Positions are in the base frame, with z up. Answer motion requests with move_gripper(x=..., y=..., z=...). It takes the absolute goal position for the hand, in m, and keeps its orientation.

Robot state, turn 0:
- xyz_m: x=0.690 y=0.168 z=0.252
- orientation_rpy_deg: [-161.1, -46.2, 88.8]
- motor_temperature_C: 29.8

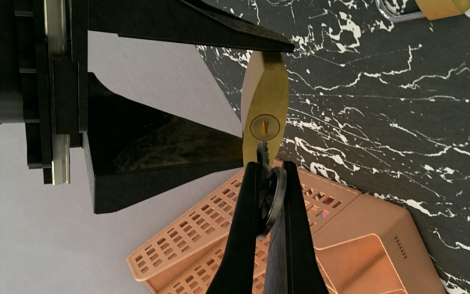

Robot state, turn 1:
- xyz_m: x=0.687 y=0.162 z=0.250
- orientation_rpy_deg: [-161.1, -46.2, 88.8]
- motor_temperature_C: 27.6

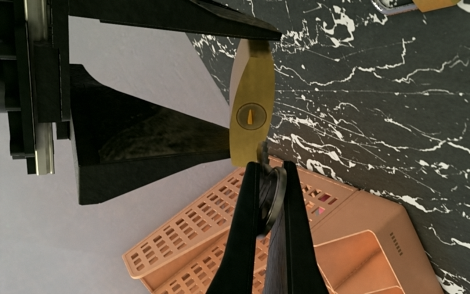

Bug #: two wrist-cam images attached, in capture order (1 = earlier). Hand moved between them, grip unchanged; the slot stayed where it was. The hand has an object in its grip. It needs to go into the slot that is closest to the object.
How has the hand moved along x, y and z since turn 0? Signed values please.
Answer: x=-0.003 y=-0.006 z=-0.002
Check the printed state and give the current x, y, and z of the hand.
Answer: x=0.687 y=0.162 z=0.250
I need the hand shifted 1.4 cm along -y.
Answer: move_gripper(x=0.687, y=0.148, z=0.250)
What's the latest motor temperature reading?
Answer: 27.6 C
